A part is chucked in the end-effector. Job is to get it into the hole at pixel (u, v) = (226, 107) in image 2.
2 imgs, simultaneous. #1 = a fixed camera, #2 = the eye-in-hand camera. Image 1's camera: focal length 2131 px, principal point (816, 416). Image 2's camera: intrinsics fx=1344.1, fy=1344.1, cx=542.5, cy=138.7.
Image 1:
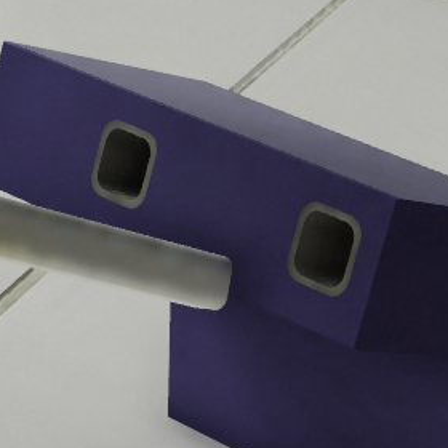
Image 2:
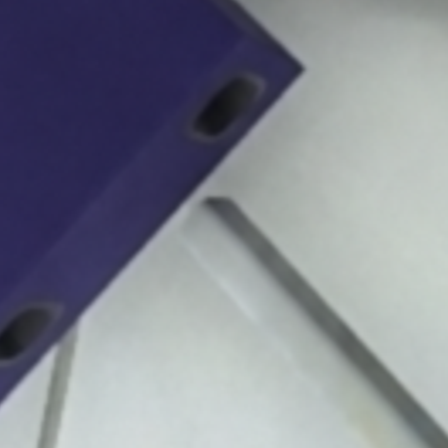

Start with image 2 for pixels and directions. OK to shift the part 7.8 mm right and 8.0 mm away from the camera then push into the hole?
No. That move goes the wrong way. Tilt the part's rear end 6.6° away from the camera, pivoting on its leading end. Twist it 13.5° clockwise, as seen from its rear end. Move the part 7.8 mm right and 8.0 mm towards the camera. Then slide it straight in.
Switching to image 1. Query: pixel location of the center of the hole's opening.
(323, 249)
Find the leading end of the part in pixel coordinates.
(209, 281)
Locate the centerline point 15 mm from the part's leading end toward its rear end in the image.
(82, 249)
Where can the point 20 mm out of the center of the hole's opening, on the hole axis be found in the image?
(151, 228)
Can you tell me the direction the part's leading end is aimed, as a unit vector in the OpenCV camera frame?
[0.44, 0.12, 0.89]
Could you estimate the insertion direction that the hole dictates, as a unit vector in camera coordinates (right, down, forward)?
[0.48, 0.01, 0.88]
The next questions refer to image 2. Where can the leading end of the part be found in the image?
(204, 217)
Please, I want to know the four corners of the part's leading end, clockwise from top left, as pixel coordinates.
(201, 196), (236, 197), (207, 238), (172, 239)
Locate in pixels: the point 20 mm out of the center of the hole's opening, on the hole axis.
(391, 271)
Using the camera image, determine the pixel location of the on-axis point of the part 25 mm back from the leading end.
(390, 420)
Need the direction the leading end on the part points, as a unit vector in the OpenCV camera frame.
[-0.69, -0.64, 0.35]
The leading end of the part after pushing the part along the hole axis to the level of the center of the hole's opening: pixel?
(185, 197)
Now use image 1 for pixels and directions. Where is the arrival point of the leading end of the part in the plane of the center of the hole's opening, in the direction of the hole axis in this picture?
(230, 283)
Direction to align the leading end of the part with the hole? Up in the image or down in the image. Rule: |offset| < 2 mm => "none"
up
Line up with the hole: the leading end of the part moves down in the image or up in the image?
up
